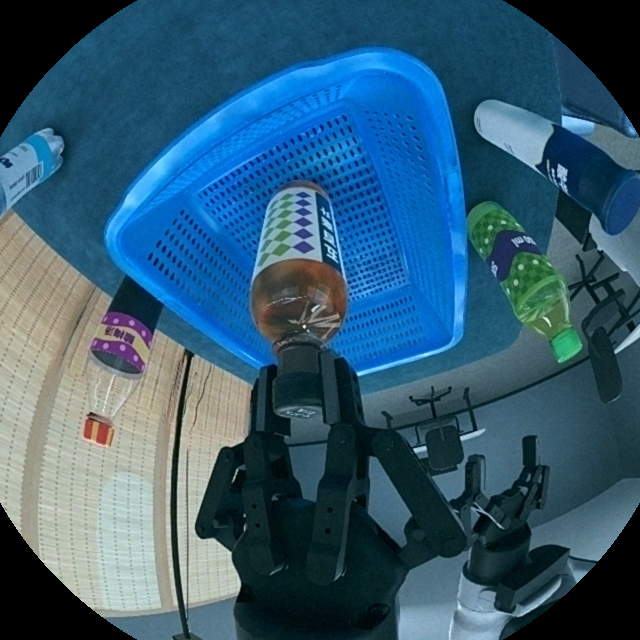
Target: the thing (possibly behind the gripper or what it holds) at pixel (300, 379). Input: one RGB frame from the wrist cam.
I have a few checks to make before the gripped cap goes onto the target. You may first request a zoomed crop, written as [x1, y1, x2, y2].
[240, 350, 340, 450]
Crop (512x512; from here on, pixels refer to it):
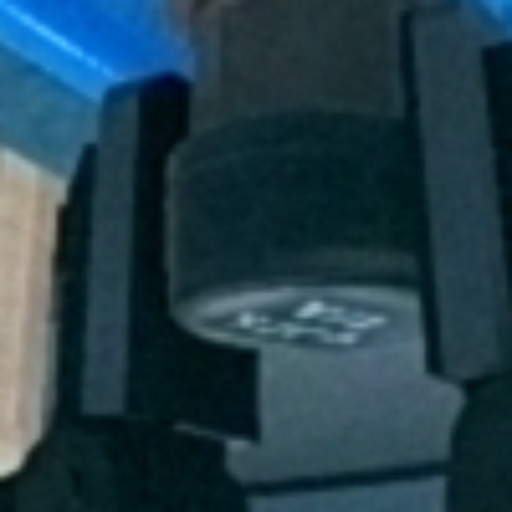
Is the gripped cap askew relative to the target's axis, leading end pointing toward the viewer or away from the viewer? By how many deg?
toward, 1°
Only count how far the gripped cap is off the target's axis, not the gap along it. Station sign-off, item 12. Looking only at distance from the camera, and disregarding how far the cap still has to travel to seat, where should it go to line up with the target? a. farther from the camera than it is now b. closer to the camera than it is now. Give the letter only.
a
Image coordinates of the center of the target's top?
[308, 153]
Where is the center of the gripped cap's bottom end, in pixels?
[316, 167]
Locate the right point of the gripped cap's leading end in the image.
[463, 163]
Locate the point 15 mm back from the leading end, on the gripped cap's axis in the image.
[320, 309]
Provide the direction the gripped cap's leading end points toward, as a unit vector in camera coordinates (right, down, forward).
[-0.06, -0.82, 0.57]
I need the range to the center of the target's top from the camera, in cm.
13.7 cm
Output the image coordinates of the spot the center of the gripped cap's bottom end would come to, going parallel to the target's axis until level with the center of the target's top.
[315, 140]
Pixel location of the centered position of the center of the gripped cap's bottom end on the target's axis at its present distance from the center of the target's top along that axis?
[308, 179]
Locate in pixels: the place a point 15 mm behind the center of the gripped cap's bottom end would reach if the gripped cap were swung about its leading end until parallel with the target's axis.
[320, 308]
